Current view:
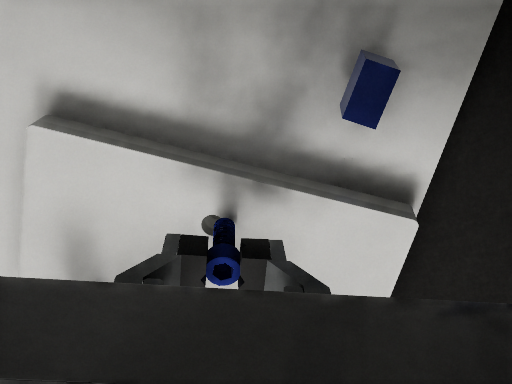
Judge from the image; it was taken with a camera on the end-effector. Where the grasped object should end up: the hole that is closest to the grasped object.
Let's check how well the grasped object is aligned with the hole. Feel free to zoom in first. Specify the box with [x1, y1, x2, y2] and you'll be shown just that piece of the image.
[180, 180, 280, 280]
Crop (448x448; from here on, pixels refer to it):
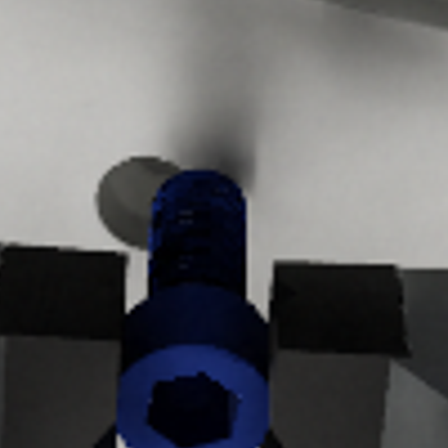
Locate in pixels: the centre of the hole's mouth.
(147, 204)
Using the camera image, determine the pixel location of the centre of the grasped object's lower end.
(199, 204)
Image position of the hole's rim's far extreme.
(134, 247)
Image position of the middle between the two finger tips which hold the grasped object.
(195, 326)
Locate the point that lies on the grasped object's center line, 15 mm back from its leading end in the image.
(195, 307)
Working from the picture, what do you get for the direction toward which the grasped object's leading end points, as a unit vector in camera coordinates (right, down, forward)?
[-0.03, -0.50, 0.87]
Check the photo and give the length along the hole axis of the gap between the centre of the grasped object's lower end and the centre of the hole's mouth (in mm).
2.5
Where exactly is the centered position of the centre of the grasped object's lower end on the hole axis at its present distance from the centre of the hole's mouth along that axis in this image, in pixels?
(143, 217)
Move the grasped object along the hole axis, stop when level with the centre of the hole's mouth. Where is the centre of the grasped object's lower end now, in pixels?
(203, 191)
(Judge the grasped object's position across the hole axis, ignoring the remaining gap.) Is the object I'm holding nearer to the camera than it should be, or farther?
It's nearer than it should be.
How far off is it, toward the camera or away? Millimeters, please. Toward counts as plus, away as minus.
+2.9 mm
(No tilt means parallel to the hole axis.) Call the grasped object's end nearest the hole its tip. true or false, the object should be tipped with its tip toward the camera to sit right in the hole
false
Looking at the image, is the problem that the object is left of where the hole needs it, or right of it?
It's right of it.
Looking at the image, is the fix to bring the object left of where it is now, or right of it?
The fix is to bring it left.
